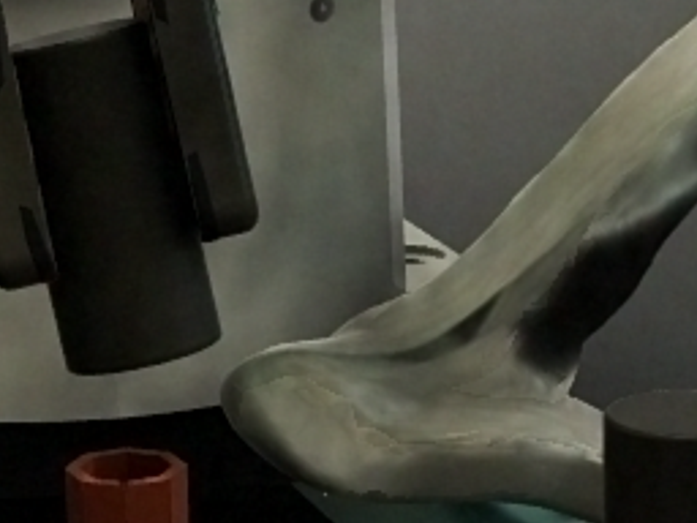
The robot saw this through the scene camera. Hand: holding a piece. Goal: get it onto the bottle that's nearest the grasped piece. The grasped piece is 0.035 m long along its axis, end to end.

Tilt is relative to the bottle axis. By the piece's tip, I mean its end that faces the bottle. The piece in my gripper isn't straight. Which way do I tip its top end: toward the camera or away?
Toward the camera.
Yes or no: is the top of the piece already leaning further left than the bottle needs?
yes
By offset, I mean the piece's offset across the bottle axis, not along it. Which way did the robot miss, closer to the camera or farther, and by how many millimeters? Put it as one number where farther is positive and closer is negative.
+4.7 mm
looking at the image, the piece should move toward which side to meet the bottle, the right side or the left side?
the left side
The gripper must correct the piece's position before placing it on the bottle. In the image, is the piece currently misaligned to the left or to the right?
To the right
